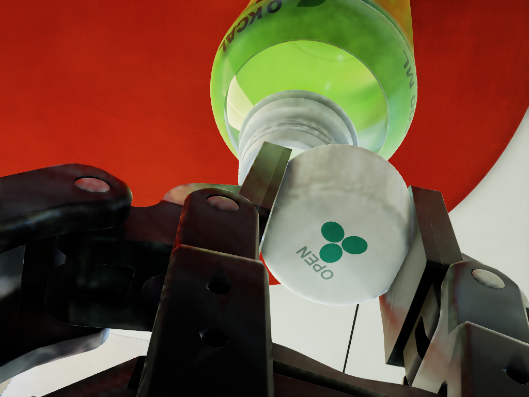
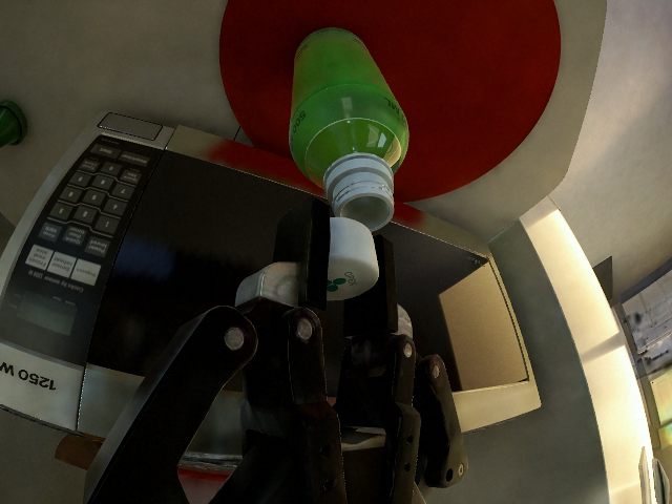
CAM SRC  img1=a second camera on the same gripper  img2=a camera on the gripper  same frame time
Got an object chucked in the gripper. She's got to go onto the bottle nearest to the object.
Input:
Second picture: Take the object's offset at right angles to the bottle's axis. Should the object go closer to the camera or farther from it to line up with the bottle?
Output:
Farther
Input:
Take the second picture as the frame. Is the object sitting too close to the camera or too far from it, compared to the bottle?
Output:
Too close
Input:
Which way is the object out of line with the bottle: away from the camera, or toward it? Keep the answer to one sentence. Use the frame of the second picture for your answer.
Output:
It is out of line toward the camera.
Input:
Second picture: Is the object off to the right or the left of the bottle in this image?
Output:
The left
